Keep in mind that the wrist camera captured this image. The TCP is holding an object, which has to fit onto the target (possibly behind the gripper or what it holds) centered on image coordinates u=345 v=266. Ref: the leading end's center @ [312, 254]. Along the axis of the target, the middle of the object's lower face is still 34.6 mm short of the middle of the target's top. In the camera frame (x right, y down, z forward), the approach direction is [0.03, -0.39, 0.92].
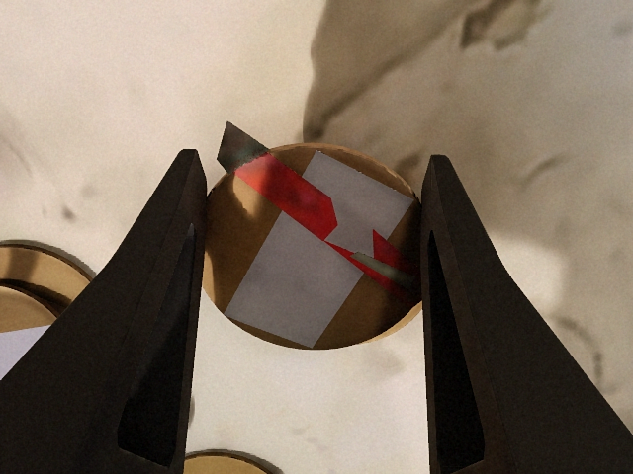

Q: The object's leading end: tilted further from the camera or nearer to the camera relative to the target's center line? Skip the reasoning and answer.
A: Nearer

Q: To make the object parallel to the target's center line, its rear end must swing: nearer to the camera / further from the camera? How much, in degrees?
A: 8° nearer

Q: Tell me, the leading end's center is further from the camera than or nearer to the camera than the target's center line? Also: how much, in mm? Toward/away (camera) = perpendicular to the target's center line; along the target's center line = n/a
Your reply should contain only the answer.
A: 19.5 mm nearer
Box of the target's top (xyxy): [252, 176, 439, 346]
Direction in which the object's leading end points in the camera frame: [0.03, -0.51, 0.86]
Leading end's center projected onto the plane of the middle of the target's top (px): [317, 204]
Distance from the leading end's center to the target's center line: 21.3 mm
